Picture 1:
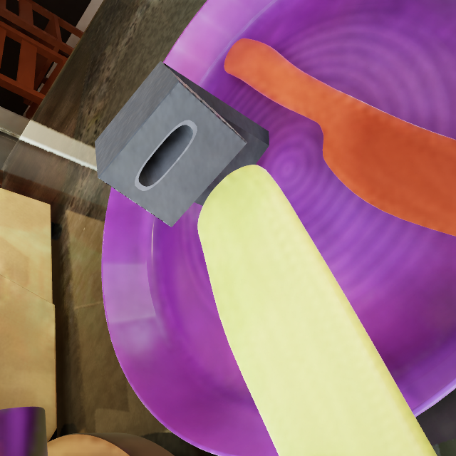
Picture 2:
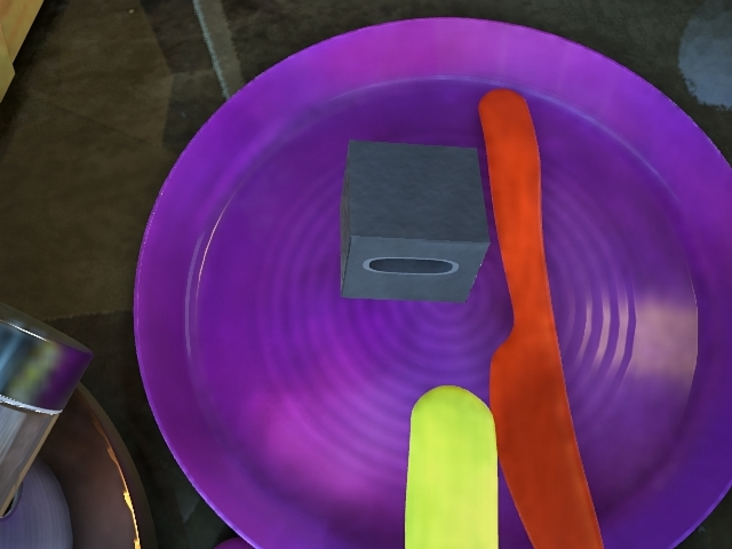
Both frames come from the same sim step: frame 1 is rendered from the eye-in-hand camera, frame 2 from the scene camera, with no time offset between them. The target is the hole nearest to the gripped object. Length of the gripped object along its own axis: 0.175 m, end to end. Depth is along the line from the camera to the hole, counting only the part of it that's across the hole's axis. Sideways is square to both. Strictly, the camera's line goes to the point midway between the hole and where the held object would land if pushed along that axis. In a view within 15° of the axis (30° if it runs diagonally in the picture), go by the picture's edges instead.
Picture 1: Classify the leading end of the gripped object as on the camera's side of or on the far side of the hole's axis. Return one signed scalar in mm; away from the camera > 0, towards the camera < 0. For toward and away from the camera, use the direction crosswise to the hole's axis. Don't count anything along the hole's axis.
-0.2
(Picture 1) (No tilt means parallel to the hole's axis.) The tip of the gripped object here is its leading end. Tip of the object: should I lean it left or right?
Left.
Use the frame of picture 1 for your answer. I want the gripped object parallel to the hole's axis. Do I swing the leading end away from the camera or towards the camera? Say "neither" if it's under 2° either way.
neither
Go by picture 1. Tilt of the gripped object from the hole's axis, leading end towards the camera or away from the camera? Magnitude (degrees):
1° towards
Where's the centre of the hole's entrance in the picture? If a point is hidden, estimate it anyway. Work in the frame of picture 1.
(165, 156)
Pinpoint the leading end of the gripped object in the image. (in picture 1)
(222, 186)
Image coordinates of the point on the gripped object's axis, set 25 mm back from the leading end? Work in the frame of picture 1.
(254, 250)
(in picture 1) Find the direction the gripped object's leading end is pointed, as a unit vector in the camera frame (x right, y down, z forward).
[-0.23, -0.52, 0.83]
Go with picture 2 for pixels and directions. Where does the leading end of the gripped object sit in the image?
(450, 386)
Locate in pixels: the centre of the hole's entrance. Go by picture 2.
(411, 266)
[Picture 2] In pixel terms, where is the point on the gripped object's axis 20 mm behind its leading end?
(452, 469)
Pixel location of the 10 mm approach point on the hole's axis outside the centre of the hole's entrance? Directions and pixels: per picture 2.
(413, 300)
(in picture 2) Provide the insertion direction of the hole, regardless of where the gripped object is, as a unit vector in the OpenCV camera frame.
[-0.02, -0.82, 0.57]
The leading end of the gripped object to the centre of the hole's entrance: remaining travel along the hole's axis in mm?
31.5 mm
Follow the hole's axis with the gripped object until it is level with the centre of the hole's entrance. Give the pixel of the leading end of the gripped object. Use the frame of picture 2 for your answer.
(439, 273)
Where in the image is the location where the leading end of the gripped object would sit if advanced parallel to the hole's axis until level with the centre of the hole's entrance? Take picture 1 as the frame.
(191, 140)
